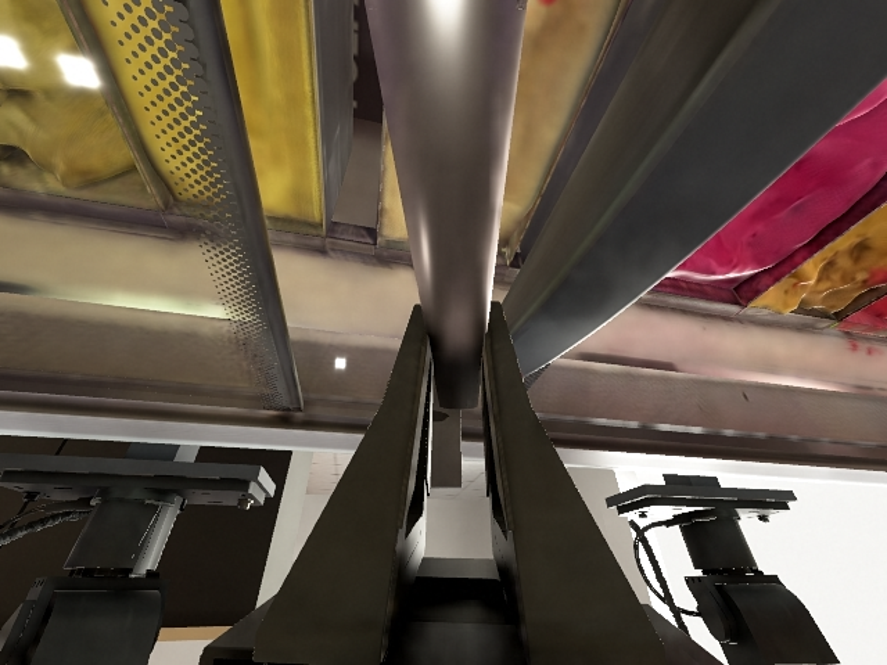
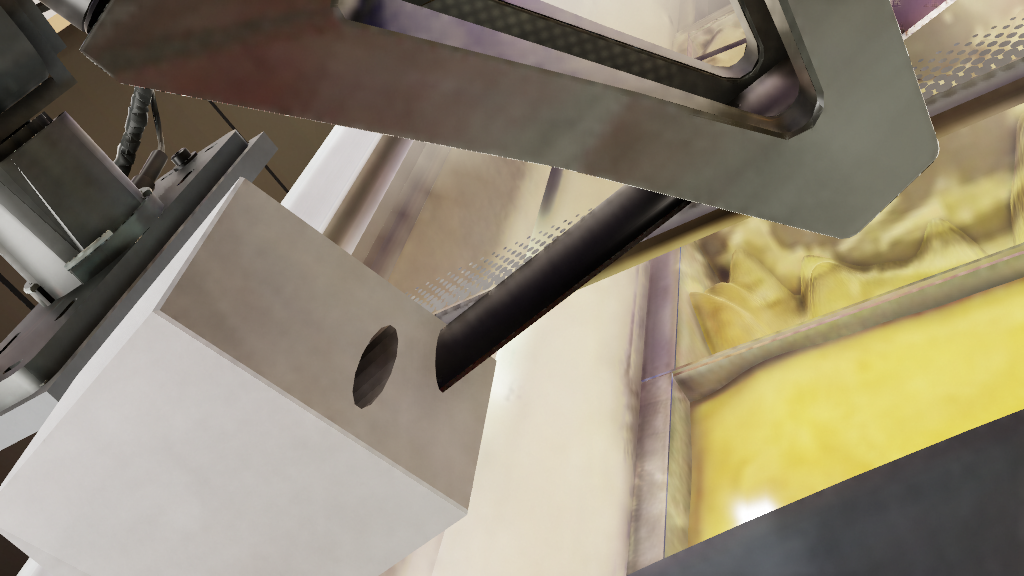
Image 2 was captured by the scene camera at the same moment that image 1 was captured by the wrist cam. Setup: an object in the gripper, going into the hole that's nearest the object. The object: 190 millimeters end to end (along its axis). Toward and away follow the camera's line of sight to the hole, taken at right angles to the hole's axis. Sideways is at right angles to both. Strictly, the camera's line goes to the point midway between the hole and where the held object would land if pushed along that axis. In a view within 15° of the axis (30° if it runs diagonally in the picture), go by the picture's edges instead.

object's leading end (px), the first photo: [458, 405]
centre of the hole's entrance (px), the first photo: [429, 415]
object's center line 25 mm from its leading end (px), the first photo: [457, 385]
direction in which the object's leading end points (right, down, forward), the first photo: [0.05, 0.49, 0.87]
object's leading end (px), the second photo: [443, 358]
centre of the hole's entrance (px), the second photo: [376, 364]
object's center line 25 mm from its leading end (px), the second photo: [590, 243]
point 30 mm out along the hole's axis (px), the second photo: [506, 249]
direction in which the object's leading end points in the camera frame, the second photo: [-0.76, 0.59, 0.27]
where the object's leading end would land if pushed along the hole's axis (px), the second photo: [371, 418]
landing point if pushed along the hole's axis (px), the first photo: [450, 411]
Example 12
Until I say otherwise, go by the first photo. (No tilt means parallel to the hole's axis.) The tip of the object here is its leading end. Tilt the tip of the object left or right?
Left
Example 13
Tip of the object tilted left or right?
Right
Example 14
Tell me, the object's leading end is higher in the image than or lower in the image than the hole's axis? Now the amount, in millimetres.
2.1 mm higher
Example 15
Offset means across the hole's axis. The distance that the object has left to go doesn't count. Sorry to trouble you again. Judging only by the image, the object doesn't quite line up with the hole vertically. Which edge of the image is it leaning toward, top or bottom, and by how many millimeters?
Top, 2.1 mm
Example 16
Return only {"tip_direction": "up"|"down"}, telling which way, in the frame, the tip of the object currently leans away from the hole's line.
{"tip_direction": "down"}
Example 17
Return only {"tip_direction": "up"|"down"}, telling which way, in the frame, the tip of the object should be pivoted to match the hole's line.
{"tip_direction": "up"}
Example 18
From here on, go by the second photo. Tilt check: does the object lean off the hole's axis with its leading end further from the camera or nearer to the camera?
nearer
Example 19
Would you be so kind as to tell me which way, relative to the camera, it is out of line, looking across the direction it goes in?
Toward the camera
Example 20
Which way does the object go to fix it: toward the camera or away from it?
Away from the camera, 8.3 mm.
